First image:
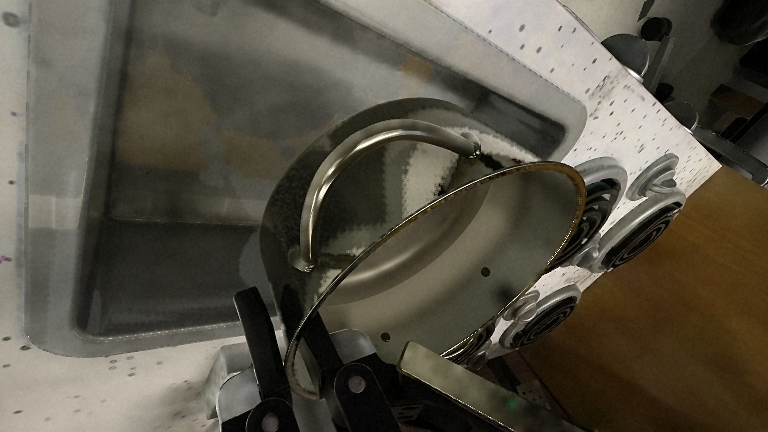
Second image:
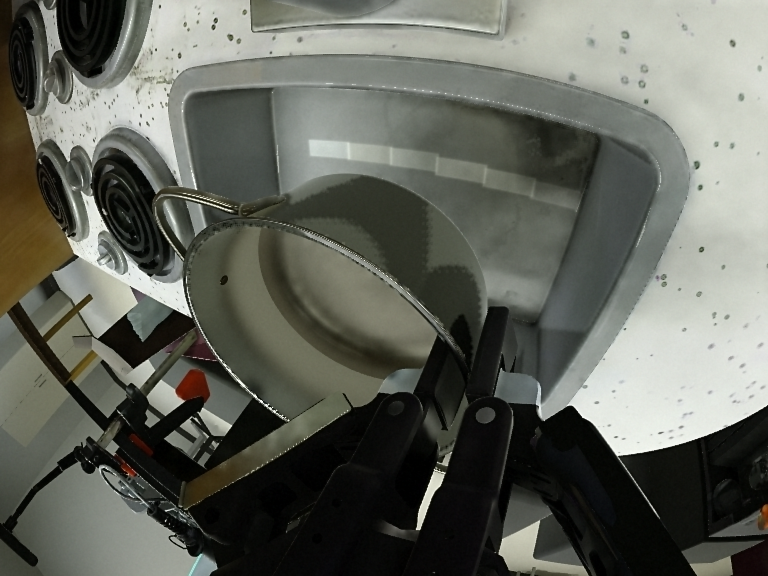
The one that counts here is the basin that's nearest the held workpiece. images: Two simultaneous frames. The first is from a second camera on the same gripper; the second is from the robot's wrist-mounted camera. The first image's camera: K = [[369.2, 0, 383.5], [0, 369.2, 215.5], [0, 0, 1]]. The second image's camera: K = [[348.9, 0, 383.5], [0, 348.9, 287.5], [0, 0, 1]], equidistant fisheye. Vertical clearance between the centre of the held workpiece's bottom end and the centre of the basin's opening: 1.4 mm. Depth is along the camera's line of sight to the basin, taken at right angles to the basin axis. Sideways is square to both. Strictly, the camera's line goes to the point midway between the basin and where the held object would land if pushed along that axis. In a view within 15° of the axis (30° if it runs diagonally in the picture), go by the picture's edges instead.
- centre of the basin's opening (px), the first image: [371, 216]
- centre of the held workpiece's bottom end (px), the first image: [376, 201]
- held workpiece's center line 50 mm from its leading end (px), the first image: [433, 279]
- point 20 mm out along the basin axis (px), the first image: [390, 244]
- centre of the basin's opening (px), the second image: [365, 258]
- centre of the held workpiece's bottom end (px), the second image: [371, 279]
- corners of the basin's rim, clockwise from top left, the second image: [178, 92], [670, 158], [536, 414], [230, 310]
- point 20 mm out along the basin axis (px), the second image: [347, 282]
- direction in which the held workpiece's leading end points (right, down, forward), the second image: [0.38, -0.59, 0.71]
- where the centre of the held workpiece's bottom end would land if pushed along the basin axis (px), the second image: [372, 278]
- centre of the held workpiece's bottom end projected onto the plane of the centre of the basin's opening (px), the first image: [374, 200]
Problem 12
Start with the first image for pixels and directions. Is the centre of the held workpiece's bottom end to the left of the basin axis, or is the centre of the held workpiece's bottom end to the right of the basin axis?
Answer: right
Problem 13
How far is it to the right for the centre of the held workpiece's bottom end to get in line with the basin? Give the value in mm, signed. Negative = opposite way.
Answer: -6
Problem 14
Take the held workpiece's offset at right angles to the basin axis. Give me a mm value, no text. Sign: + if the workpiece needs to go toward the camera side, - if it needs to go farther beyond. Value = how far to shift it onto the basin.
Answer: -10
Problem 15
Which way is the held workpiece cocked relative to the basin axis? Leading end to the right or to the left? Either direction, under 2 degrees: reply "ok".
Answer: ok
